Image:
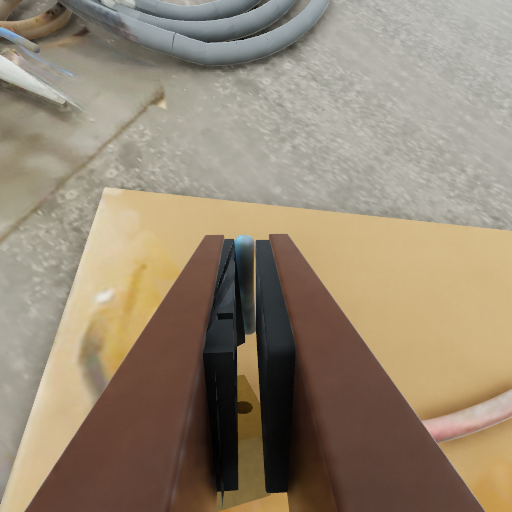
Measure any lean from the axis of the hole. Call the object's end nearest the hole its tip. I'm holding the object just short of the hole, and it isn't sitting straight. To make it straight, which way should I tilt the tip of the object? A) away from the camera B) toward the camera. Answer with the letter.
B
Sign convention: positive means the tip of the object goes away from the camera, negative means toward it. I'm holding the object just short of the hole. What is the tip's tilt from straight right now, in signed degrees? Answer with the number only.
22
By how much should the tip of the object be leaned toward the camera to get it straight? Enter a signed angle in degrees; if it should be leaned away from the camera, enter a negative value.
22°
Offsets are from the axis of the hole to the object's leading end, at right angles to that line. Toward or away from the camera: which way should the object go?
Away from the camera
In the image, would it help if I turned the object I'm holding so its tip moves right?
No
